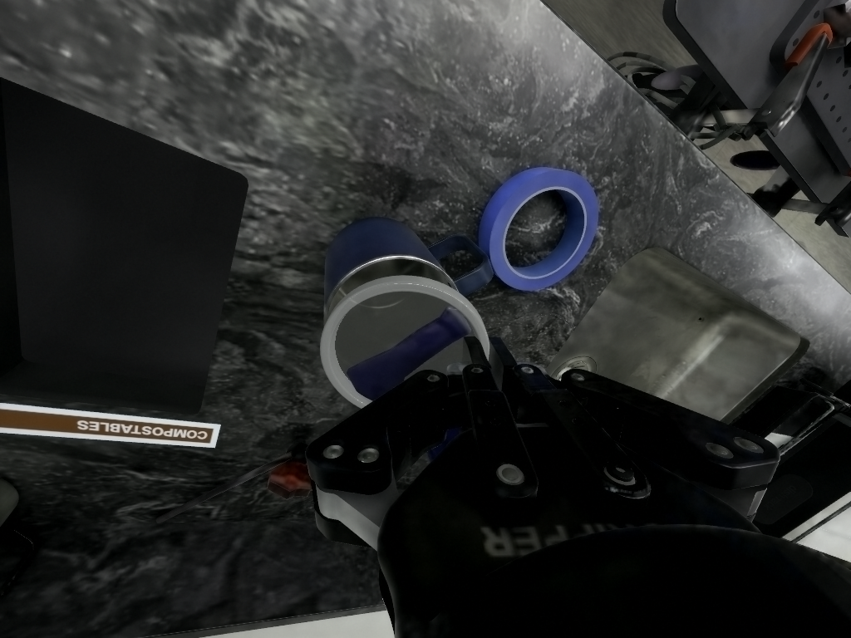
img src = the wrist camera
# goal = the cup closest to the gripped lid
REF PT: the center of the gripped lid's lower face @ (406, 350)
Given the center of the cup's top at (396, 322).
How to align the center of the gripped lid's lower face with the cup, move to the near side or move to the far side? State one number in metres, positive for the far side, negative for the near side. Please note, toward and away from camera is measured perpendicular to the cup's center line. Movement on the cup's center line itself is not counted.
-0.001
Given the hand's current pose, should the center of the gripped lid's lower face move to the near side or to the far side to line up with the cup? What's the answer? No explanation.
near side
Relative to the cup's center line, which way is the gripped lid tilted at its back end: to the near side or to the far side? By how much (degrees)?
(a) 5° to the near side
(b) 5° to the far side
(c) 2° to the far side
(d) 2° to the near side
a
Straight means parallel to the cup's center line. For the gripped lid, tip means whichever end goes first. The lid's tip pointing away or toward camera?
away
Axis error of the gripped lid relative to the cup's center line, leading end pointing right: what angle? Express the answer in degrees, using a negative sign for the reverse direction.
+13
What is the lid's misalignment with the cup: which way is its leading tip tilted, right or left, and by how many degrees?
Right, 13 degrees
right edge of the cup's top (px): (462, 300)
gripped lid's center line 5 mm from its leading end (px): (405, 356)
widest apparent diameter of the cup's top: 141 px
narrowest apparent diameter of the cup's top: 118 px
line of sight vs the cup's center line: 33°
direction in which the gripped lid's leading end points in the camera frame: [-0.01, -0.50, 0.87]
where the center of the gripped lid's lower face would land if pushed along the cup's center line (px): (397, 324)
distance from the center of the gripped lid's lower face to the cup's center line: 0.001 m
